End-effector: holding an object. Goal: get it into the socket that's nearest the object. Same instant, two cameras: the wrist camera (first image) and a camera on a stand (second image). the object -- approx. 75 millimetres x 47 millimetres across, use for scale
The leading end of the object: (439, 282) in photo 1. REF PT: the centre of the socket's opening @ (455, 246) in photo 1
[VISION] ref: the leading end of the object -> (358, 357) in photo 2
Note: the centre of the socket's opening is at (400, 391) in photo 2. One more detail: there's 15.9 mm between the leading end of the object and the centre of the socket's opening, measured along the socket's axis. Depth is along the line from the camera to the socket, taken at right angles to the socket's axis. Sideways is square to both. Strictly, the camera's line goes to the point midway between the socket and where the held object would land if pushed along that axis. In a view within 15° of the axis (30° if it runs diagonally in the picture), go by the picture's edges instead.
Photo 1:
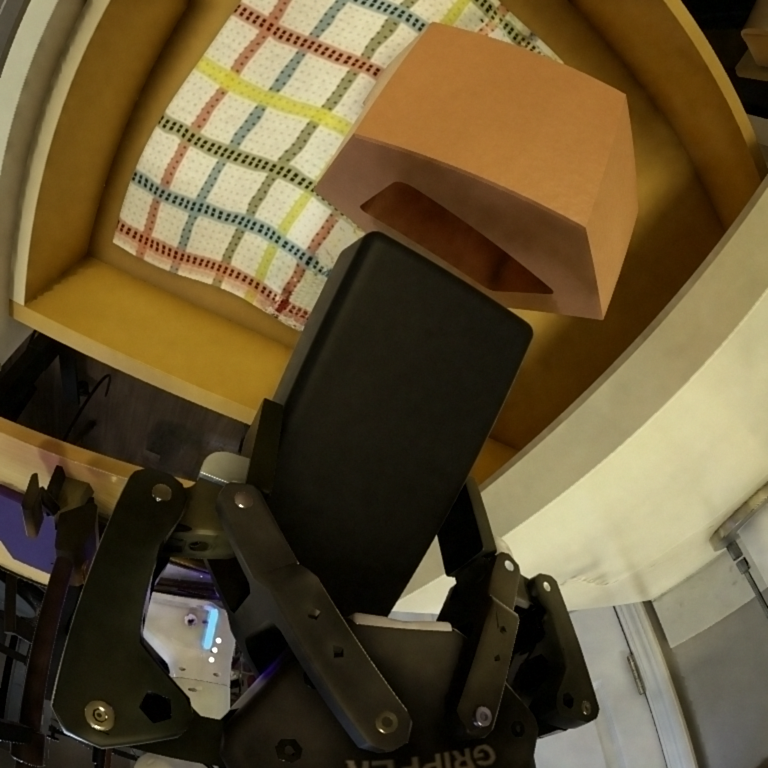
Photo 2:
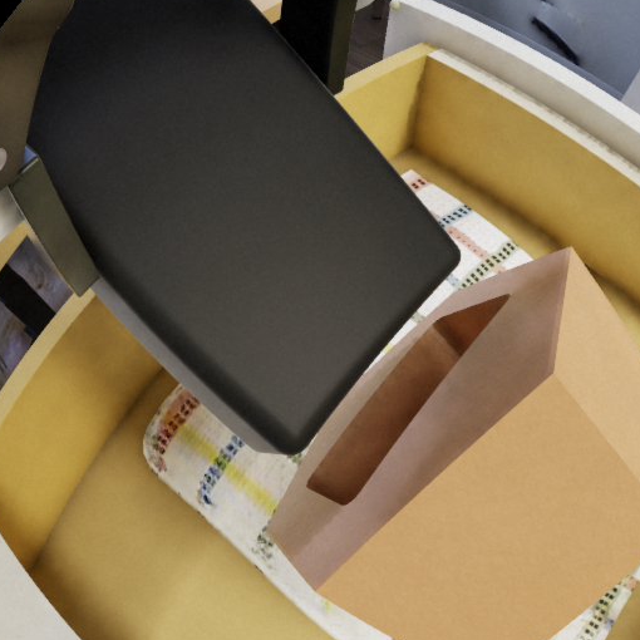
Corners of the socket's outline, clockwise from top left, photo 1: (356, 207), (399, 178), (558, 294), (489, 291)
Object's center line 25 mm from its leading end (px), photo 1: (412, 338)
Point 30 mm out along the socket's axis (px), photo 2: (329, 319)
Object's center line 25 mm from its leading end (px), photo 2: (298, 296)
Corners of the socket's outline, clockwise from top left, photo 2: (436, 319), (516, 290), (348, 508), (303, 486)
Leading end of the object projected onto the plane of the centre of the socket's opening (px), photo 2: (395, 394)
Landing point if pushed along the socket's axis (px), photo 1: (455, 248)
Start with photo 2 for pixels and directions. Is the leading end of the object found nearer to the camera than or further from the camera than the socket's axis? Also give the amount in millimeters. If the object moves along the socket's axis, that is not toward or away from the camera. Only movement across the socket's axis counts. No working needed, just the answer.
1.6 mm further
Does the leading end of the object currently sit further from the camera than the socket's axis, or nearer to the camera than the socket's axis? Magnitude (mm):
1.6 mm further
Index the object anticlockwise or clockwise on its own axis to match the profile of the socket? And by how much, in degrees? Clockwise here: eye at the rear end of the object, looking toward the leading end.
3 degrees clockwise
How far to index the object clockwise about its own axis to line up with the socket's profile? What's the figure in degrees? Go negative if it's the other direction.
3
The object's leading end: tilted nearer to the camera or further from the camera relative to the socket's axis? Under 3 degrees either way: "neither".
neither
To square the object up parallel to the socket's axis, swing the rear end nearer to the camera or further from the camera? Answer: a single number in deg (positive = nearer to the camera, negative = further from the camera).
-1
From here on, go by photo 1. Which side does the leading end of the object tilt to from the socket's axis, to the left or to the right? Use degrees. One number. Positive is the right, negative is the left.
-1
